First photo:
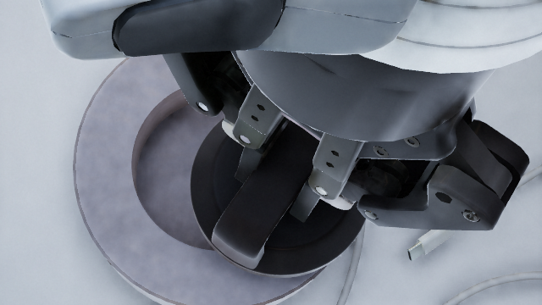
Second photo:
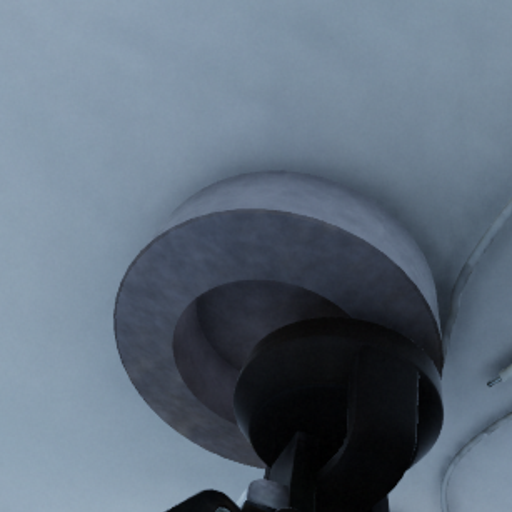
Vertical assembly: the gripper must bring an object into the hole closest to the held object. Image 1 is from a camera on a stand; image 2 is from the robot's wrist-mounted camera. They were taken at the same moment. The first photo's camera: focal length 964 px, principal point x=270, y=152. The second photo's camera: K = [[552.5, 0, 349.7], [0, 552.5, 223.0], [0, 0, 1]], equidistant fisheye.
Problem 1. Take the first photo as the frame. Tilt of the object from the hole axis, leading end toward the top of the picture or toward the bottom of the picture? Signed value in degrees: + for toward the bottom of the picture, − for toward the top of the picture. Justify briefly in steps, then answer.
Leading end at x=280, y=190
50 mm back along its center line: x=288, y=166
If it were straight, that would be at x=290, y=165
The difference has a component of 1.9 px toward the bottom of the picture
At about 2.55 px/mm, that's 1.9 / 2.55 = 0.7 mm
Its back end leans asin(0.7 / 50) = 1° that way, so its leading end points toward the top of the picture
Answer: -1
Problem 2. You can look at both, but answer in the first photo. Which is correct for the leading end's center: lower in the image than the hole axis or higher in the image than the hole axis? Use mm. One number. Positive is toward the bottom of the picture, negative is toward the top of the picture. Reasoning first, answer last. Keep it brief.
Leading end at x=280, y=190, hole at x=221, y=162
Gap along the axis ≈ 2.9 mm
Pushed straight in, it lands at x=279, y=191
Its miss has a component of 27.6 px toward the bottom of the picture
Scale that way ≈ 2.24 px/mm
Offset = 27.6 / 2.24 = 12.3 mm
Answer: 12.3
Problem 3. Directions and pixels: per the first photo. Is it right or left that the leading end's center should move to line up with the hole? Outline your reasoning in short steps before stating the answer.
Leading end at x=280, y=190, hole at x=221, y=162
Gap along the axis ≈ 2.9 mm
Pushed straight in, it lands at x=279, y=191
Its miss has a component of 58.5 px right
Scale that way ≈ 2.28 px/mm
Offset = 58.5 / 2.28 = 25.7 mm
Answer: Left
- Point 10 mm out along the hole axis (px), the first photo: x=221, y=157
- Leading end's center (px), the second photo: x=340, y=396
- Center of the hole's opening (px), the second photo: x=270, y=366
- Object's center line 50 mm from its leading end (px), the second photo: x=325, y=503
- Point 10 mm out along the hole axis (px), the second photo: x=265, y=383
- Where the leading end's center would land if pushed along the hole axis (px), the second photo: x=340, y=391
